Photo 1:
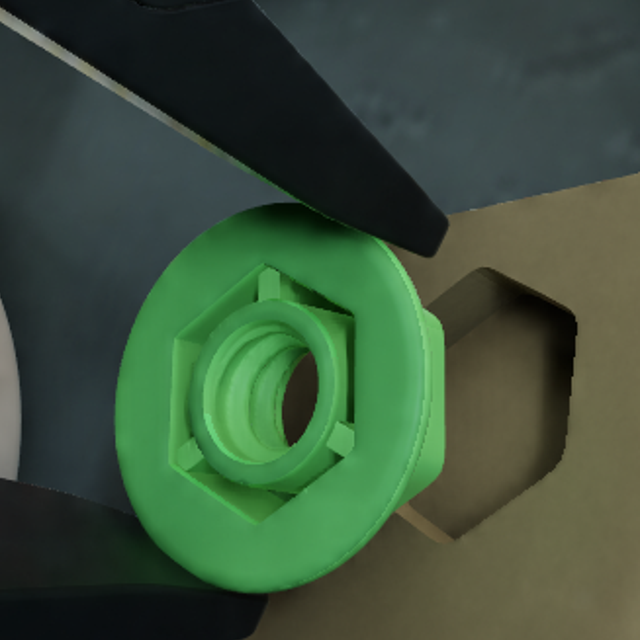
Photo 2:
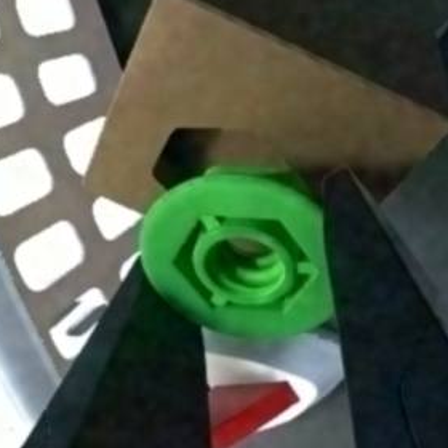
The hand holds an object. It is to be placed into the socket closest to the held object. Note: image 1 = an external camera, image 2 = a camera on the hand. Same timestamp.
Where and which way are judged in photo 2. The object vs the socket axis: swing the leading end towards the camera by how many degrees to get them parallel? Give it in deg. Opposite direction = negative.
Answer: 14.2

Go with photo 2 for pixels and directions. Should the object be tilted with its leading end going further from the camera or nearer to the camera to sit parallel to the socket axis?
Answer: Nearer

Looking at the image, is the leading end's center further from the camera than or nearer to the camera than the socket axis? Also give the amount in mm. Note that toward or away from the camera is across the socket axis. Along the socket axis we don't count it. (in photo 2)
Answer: 1.4 mm nearer

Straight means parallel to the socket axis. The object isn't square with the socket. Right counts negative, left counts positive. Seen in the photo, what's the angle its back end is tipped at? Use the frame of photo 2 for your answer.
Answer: 4.1°

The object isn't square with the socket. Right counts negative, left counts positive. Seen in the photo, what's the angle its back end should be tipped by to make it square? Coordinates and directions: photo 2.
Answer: -4.1°

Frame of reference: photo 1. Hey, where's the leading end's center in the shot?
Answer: x=337, y=406

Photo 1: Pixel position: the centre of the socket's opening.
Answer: x=463, y=399

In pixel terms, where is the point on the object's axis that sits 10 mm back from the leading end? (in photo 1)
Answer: x=272, y=393

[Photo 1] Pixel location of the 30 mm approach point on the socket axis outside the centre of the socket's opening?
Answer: x=245, y=286

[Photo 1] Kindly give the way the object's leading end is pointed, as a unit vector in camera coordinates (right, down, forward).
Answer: [0.51, 0.23, 0.83]

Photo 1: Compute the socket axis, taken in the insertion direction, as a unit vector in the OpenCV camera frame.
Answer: [0.61, 0.41, 0.68]

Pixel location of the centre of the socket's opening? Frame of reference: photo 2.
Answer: x=223, y=178

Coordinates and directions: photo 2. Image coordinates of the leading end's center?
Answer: x=256, y=224

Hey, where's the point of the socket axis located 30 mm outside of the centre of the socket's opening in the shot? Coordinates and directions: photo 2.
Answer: x=190, y=317

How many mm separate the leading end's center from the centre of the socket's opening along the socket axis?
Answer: 10.3 mm

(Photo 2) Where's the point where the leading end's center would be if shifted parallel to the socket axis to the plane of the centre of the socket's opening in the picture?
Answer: x=263, y=181

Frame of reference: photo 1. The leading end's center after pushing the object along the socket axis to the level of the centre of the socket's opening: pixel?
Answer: x=407, y=439
